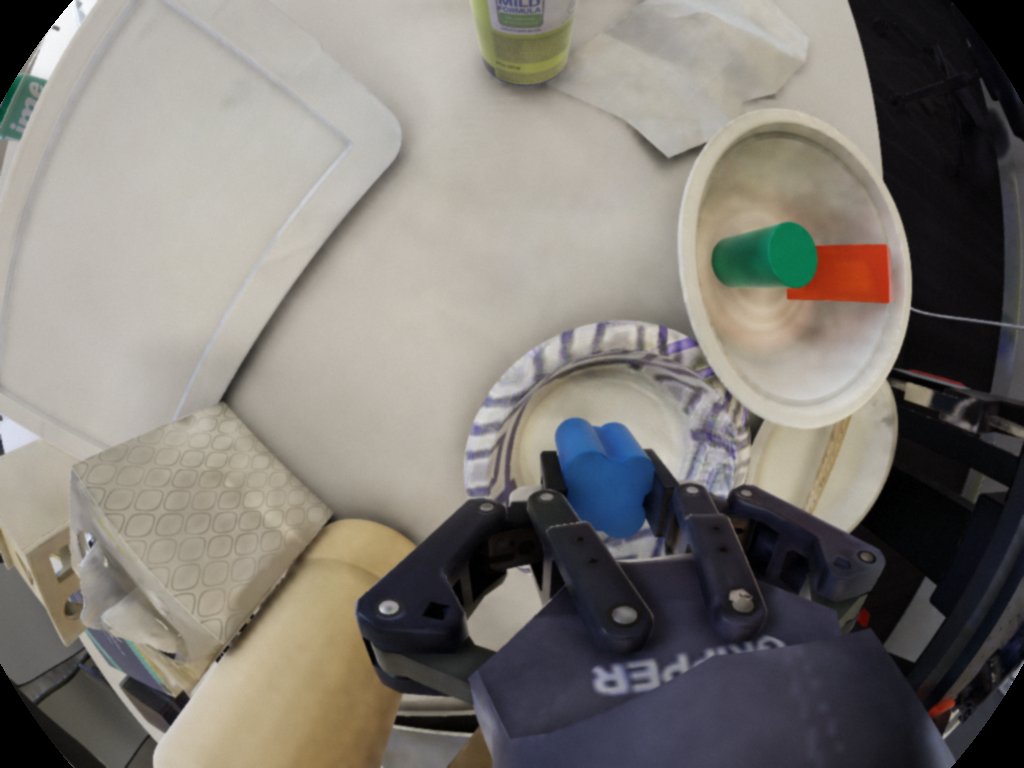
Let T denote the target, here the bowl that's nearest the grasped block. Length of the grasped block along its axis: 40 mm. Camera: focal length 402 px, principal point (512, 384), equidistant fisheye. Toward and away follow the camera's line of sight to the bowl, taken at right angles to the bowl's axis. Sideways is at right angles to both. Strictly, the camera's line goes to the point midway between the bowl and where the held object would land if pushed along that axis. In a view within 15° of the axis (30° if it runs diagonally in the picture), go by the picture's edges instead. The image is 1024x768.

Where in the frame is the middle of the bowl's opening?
(619, 481)
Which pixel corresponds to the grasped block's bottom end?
(590, 456)
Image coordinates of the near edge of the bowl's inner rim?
(568, 363)
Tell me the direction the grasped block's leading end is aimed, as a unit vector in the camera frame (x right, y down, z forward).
[0.02, -0.22, 0.98]
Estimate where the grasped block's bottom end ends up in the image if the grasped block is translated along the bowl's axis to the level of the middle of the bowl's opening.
(589, 455)
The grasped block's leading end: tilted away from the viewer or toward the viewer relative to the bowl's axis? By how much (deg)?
toward, 1°
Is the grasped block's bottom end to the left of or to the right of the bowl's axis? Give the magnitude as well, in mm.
left, 8.3 mm
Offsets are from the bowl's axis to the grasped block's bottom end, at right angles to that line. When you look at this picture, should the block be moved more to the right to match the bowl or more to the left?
right
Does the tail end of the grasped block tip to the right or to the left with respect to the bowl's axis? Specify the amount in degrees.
right, 1°
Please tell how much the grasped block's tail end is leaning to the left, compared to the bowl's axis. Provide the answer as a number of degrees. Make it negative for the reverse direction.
-1
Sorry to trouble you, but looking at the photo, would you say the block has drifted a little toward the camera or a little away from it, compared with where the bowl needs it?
toward
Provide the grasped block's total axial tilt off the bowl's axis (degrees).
1°
